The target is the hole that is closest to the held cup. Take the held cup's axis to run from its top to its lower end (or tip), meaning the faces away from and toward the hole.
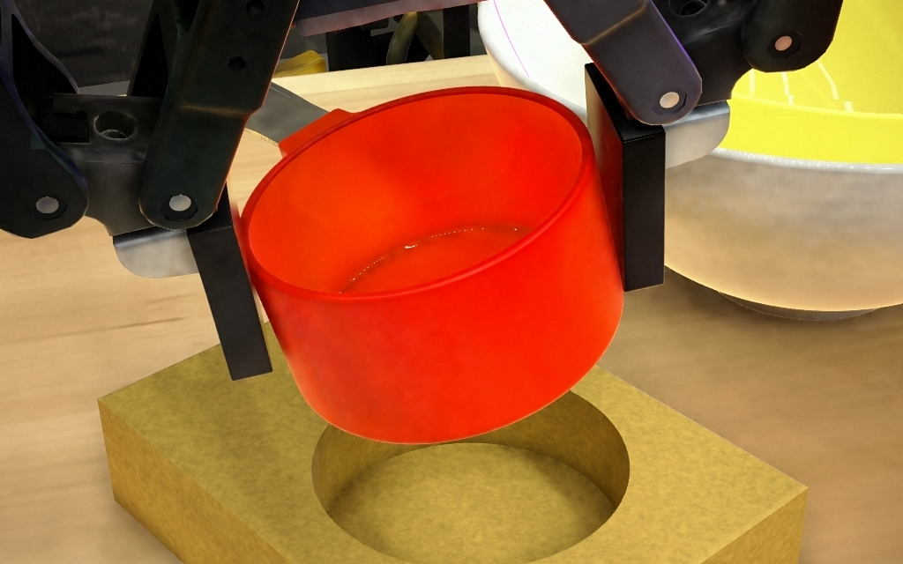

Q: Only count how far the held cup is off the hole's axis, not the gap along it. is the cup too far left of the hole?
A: yes
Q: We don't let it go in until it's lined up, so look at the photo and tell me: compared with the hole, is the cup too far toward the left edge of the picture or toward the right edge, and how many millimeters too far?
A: Toward the left edge, 1.7 mm
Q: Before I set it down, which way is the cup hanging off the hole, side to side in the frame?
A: Left
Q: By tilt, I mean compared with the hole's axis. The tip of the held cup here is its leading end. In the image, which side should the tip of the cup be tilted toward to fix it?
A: Left
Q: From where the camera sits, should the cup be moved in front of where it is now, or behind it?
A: behind
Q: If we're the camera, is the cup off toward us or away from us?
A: toward us
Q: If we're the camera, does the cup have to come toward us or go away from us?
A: away from us
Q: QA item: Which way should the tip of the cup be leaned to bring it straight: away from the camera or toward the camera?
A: The tip should be leaned 5° toward the camera.
